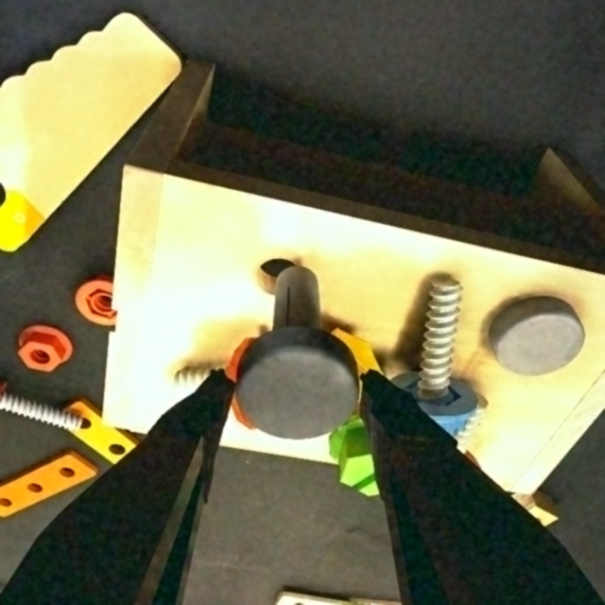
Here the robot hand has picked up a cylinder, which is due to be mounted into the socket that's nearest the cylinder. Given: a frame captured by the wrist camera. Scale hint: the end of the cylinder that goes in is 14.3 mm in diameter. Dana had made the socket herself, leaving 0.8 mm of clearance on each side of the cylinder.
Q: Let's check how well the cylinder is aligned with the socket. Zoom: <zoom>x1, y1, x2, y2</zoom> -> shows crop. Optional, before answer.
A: <zoom>190, 200, 390, 400</zoom>
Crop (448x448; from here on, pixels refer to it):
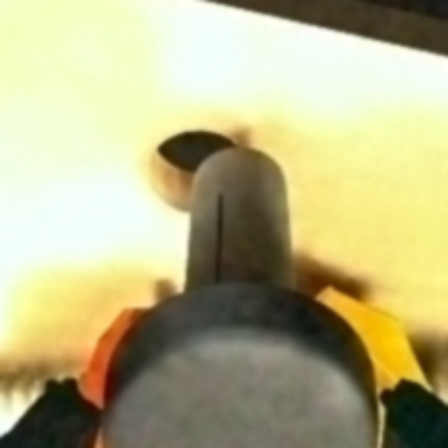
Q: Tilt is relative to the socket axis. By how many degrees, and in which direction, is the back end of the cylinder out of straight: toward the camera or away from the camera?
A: 3°, toward the camera
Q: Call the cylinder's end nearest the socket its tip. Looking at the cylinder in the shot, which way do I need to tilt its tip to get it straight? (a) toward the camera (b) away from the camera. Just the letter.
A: a
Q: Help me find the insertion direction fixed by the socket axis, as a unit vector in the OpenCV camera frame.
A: [-0.01, -0.61, 0.79]
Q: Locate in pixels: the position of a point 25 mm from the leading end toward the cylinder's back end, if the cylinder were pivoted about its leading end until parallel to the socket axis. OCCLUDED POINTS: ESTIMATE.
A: (240, 295)
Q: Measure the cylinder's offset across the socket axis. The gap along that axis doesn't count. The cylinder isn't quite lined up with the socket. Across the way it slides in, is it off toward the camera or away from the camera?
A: toward
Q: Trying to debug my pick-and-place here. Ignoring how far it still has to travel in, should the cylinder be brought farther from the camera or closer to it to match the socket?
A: Farther
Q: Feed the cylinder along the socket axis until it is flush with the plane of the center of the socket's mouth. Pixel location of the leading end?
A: (239, 148)
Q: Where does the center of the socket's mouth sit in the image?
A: (199, 173)
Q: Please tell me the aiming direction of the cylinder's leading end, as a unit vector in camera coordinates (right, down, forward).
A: [-0.01, -0.57, 0.82]
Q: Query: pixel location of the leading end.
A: (239, 186)
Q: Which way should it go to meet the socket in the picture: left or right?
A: Left
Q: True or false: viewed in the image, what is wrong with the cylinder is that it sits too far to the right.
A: True
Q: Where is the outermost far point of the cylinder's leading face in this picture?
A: (238, 225)
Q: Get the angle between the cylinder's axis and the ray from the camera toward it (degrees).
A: 33
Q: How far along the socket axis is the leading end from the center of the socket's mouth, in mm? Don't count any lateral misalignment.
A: 9.9 mm
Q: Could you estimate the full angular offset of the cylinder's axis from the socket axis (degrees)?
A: 3
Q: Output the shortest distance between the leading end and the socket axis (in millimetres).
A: 7.9
